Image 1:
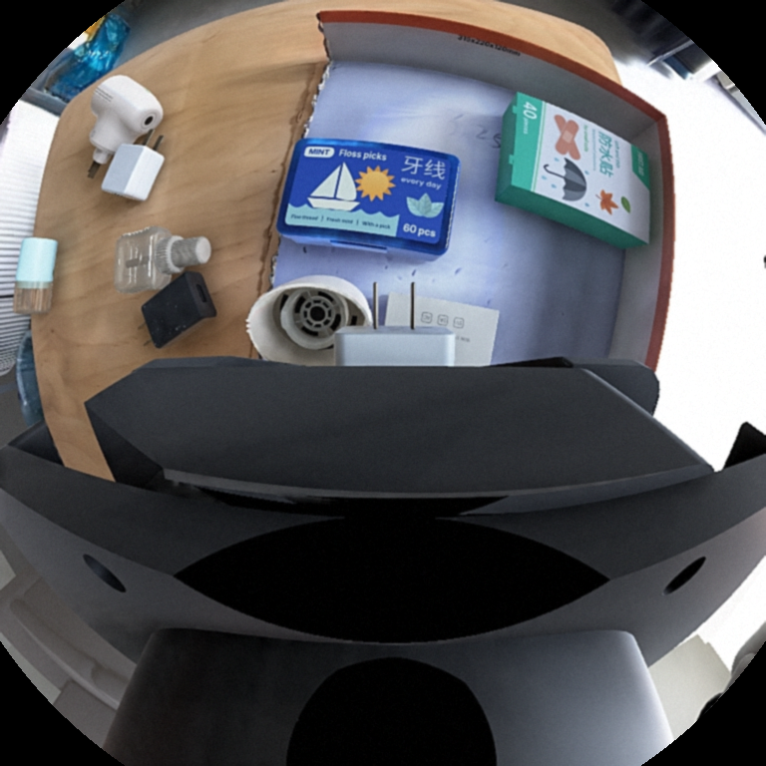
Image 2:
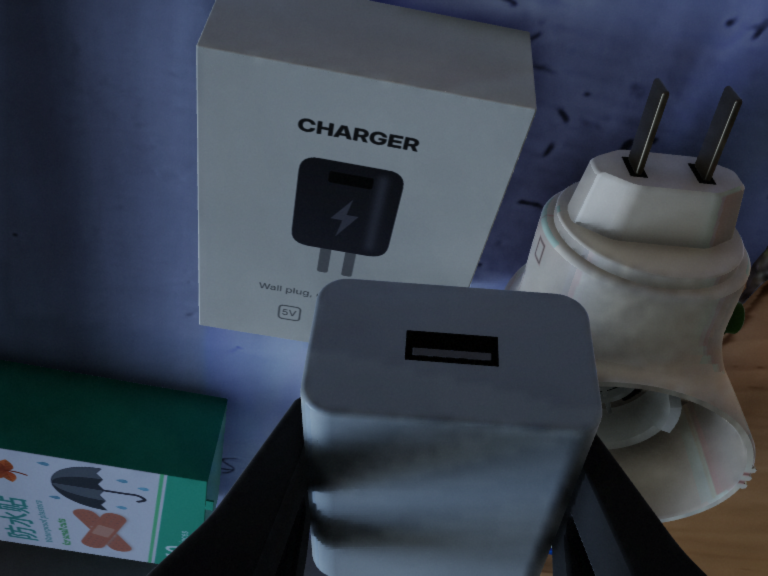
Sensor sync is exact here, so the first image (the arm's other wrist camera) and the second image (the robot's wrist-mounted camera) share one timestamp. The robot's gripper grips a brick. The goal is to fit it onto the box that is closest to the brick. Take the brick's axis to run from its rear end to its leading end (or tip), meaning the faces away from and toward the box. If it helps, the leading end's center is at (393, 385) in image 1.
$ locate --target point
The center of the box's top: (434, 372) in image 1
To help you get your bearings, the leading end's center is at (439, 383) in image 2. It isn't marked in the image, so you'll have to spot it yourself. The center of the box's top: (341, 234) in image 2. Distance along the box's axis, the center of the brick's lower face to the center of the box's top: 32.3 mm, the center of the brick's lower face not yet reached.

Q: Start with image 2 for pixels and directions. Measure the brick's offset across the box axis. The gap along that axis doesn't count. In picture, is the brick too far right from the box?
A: Yes
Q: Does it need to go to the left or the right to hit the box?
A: left
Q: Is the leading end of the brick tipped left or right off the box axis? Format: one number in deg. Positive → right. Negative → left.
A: 0
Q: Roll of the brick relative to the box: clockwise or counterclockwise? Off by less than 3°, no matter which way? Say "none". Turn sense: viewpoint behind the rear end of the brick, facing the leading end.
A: counterclockwise
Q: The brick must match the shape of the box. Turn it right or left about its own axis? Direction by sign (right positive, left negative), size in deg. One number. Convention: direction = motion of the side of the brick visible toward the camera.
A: 8
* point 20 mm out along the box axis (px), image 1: (439, 382)
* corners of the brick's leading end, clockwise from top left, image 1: (346, 325), (442, 326), (436, 440), (350, 439)
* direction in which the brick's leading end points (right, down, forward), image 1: [0.03, -0.27, 0.96]
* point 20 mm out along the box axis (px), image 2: (328, 313)
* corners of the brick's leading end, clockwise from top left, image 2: (328, 274), (578, 293), (526, 467), (333, 452)
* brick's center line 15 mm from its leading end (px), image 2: (437, 460)
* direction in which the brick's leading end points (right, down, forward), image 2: [0.07, -0.71, 0.70]
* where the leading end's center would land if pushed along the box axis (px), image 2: (444, 246)
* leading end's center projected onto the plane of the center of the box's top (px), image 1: (393, 370)
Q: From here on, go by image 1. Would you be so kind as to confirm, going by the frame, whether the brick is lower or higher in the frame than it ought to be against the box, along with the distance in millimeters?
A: Higher, 1.1 mm
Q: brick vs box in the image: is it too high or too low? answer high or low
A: high
